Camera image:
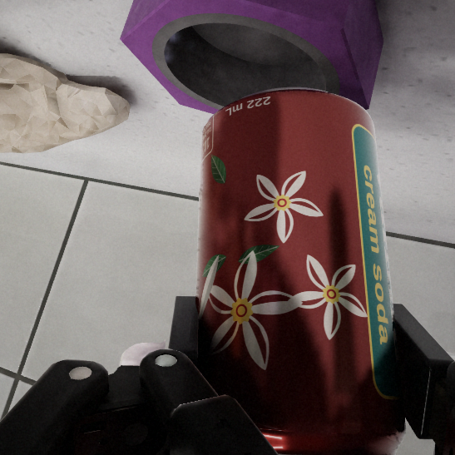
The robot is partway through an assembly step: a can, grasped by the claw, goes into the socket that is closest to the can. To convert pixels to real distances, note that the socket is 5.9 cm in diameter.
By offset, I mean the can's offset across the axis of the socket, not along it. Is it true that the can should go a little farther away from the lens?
Yes
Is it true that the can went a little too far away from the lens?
No
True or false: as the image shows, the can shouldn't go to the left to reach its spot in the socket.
False
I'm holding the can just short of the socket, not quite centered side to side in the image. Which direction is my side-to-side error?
Rightward.
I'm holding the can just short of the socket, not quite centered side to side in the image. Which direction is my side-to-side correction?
Leftward.
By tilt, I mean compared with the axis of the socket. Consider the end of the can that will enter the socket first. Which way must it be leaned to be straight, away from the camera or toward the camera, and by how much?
Toward the camera, 7°
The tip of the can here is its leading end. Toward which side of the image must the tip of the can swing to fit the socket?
Right
